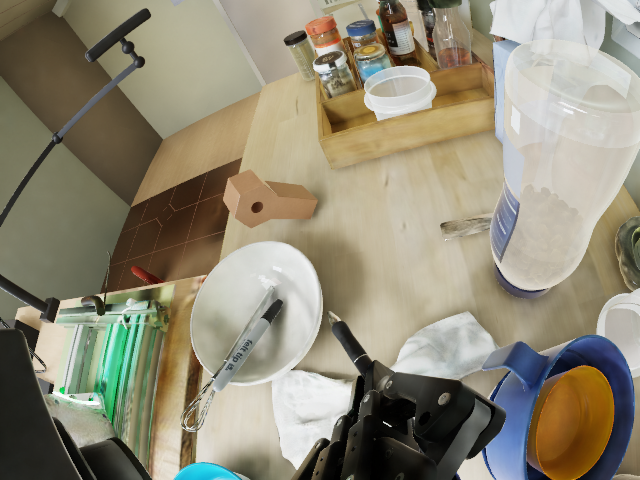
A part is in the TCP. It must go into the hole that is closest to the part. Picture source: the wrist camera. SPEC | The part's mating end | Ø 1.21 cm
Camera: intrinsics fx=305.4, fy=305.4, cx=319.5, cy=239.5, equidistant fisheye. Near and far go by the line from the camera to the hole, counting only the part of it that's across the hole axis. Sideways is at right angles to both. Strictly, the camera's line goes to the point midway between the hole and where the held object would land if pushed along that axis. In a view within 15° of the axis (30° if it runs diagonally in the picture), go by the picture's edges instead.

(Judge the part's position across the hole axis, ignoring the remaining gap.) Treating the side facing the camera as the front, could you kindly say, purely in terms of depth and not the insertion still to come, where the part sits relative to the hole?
Behind it
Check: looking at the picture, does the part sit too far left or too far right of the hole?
Too far left
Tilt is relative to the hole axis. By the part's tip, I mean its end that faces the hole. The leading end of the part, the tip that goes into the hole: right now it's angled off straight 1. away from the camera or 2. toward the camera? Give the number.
1
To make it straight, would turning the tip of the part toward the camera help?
Yes
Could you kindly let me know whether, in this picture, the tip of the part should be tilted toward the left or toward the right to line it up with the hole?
The tip should be tilted toward the left.
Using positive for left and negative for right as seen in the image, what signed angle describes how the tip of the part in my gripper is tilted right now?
-4°
